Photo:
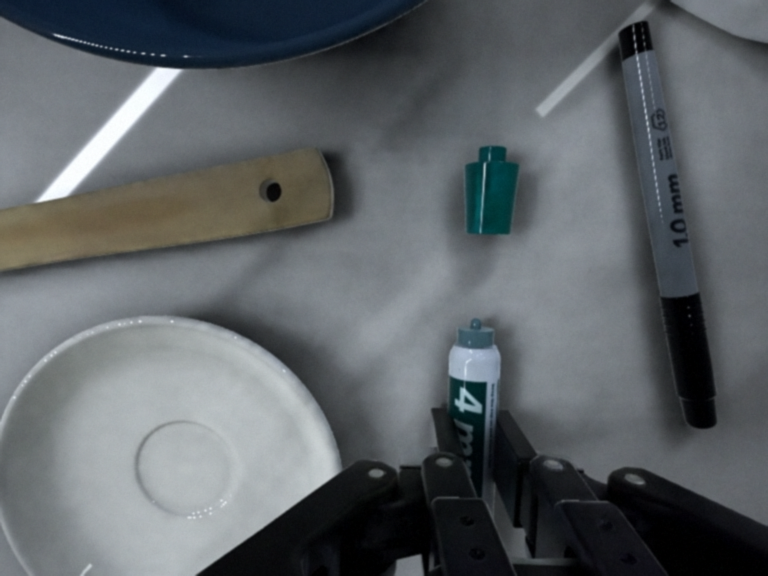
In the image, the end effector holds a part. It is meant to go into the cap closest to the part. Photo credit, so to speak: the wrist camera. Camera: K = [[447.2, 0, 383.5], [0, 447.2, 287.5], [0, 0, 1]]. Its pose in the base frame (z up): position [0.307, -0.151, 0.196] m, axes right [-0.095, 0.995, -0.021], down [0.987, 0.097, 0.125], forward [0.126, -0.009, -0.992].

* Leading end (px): (476, 318)
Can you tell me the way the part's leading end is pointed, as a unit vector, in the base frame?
[-1.00, -0.07, -0.05]
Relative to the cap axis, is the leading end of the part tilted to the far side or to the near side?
Far side
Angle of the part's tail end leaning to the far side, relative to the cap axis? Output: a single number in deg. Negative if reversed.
-3
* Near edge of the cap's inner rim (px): (488, 234)
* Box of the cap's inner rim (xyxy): [468, 233, 508, 234]
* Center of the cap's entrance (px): (487, 234)
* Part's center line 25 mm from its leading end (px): (473, 388)
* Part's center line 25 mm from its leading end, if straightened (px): (472, 387)
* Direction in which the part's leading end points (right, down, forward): [0.02, -1.00, -0.08]
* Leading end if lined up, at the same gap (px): (483, 318)
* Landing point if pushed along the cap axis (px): (480, 233)
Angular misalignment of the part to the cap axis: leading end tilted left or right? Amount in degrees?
1° left
